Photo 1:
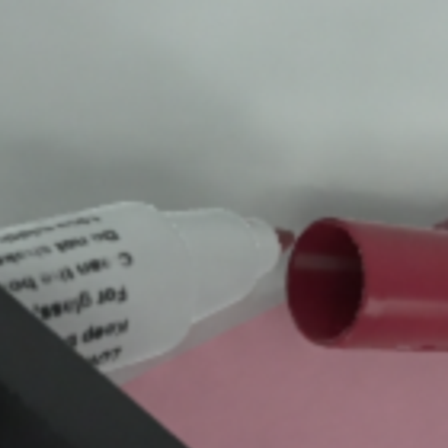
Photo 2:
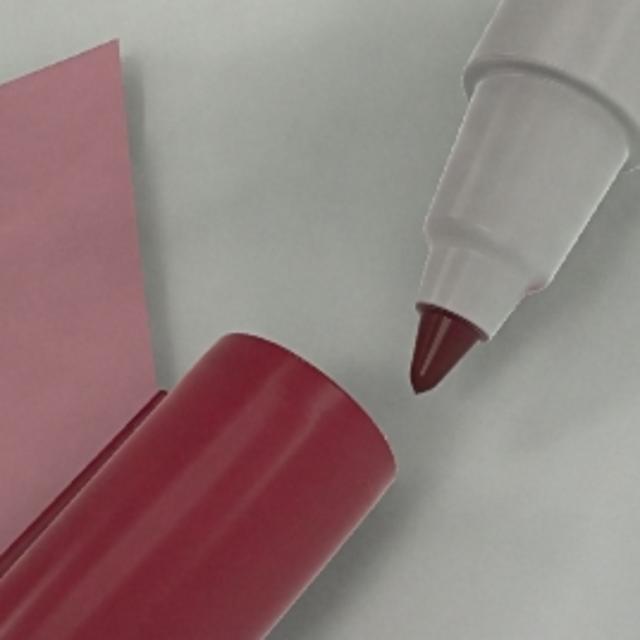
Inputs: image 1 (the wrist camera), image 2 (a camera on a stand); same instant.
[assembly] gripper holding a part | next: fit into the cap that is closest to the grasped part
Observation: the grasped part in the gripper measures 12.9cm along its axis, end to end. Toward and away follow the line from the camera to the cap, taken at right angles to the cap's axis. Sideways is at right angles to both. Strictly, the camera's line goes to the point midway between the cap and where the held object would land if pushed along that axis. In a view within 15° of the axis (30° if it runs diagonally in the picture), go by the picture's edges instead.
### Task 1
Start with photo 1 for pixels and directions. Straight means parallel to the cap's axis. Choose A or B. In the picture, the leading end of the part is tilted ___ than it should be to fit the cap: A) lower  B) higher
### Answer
B
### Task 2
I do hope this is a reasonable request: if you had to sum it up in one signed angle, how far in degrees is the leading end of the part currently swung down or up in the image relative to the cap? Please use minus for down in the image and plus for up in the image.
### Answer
+13°
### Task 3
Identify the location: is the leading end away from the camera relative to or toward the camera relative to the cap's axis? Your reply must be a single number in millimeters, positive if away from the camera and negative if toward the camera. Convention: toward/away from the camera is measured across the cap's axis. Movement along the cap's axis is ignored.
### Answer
-1
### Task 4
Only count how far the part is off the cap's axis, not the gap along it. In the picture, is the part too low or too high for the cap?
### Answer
It's too high in the picture.
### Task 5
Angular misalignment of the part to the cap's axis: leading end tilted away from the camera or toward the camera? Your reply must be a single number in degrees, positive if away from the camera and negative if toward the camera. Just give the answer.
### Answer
11
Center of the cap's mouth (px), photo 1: [324, 281]
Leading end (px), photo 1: [295, 236]
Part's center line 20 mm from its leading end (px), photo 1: [176, 268]
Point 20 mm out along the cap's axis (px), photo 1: [188, 274]
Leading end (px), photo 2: [415, 395]
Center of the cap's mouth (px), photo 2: [305, 410]
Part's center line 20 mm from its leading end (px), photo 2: [527, 171]
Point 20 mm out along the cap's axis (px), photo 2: [456, 230]
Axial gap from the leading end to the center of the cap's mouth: 6 mm
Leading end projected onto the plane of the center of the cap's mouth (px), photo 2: [367, 456]
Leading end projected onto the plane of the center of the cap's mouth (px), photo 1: [334, 239]
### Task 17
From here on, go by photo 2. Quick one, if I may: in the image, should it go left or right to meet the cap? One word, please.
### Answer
left
